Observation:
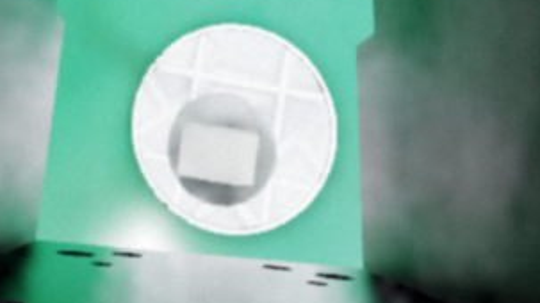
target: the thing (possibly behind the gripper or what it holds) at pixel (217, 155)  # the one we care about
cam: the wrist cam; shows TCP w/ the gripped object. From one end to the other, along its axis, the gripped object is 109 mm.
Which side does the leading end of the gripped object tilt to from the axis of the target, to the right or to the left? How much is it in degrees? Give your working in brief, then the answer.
Leading end at [203, 143]
50 mm back along its center line: [232, 114]
If it were straight, that would be at [186, 179]
The difference has a component of 46.7 px to the right
At about 8.99 px/mm, that's 46.7 / 8.99 = 5.2 mm
Its tail end leans asin(5.2 / 50) = 6° that way, so its leading end points to the left
Final answer: 6° left
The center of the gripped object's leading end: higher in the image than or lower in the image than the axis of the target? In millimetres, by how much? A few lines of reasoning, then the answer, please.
Leading end at [203, 143], target at [217, 155]
Gap along the axis ≈ 33.0 mm
Pushed straight on, it lands at [208, 132]
Its miss has a component of 22.3 px toward the top of the picture
Scale that way ≈ 4.34 px/mm
Offset = 22.3 / 4.34 = 5.1 mm
Final answer: 5.1 mm higher
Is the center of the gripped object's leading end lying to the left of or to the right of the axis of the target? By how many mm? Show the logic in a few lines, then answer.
Leading end at [203, 143], target at [217, 155]
Gap along the axis ≈ 33.0 mm
Pushed straight on, it lands at [208, 132]
Its miss has a component of 8.8 px to the left
Scale that way ≈ 4.18 px/mm
Offset = 8.8 / 4.18 = 2.1 mm
Final answer: 2.1 mm left
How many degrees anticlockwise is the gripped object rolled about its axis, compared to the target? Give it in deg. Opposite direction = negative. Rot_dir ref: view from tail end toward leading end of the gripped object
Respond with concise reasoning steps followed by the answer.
Across its leading end, its midline runs from [39, 130] to [370, 157]
Matched to the target, that would run from [42, 113] to [370, 174]
So it's rolled about 6° anticlockwise
Final answer: 6
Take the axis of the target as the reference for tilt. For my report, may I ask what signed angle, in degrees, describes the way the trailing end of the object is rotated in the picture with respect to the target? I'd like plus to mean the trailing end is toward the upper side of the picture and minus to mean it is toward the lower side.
+8°
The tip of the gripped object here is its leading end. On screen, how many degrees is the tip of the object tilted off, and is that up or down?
8°, down
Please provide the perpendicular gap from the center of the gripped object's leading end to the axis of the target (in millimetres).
5.6
